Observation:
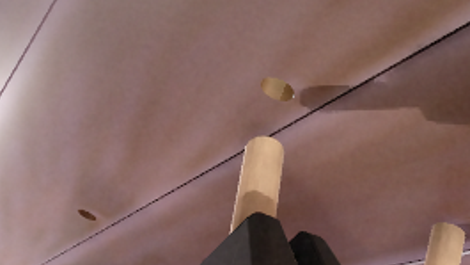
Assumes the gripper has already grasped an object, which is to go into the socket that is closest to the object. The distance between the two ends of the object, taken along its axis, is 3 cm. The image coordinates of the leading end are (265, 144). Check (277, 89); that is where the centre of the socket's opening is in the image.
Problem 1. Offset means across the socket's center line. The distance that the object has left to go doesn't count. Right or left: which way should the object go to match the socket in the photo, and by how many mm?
Left, 1.7 mm
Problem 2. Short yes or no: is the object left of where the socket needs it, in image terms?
No
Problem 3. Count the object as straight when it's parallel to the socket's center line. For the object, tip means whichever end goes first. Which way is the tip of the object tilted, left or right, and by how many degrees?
Left, 13 degrees
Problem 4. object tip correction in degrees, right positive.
13
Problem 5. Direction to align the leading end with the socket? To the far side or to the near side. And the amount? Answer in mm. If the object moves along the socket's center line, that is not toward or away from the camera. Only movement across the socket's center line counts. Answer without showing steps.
3.4 mm to the near side
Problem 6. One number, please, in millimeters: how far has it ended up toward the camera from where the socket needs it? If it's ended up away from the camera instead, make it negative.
-3.4 mm
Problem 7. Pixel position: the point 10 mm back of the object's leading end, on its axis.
(255, 207)
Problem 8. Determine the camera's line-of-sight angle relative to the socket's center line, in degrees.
56
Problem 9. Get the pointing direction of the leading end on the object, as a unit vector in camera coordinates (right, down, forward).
[0.10, -0.77, 0.63]
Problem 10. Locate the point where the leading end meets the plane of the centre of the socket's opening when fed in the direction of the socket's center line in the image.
(282, 105)
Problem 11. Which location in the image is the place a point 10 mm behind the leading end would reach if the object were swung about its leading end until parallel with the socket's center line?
(239, 204)
